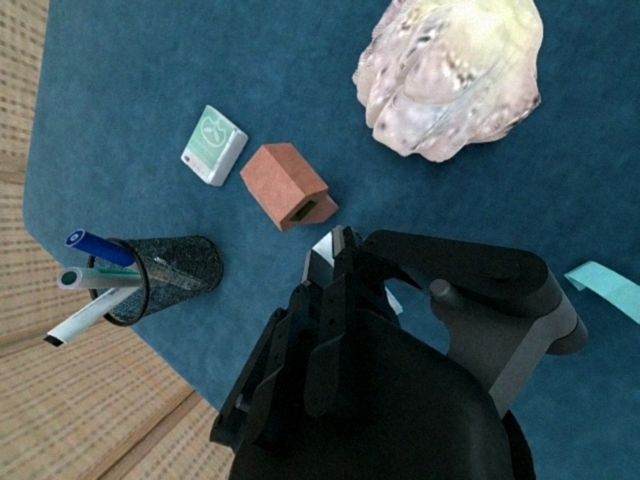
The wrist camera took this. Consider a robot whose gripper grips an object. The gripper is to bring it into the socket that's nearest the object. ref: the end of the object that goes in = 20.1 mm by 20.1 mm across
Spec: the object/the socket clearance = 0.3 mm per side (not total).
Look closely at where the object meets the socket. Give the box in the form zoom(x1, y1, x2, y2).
zoom(250, 180, 350, 280)
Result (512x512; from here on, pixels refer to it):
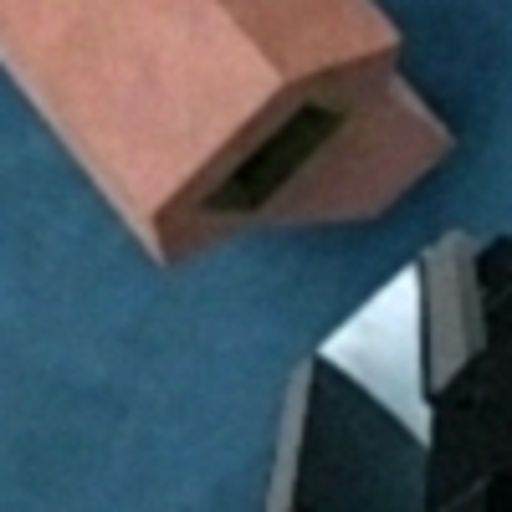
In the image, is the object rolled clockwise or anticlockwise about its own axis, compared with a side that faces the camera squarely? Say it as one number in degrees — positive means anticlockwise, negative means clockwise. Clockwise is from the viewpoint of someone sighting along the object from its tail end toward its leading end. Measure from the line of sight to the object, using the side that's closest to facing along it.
+20
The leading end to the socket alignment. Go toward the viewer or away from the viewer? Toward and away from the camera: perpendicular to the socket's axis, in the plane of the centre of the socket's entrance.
Toward
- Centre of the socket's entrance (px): (278, 160)
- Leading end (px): (383, 287)
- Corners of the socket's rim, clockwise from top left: (196, 208), (304, 102), (352, 117), (256, 209)
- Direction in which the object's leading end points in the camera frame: [-0.63, -0.77, 0.13]
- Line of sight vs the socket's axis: 73°
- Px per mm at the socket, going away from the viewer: 2.1
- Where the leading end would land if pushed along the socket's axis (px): (289, 173)
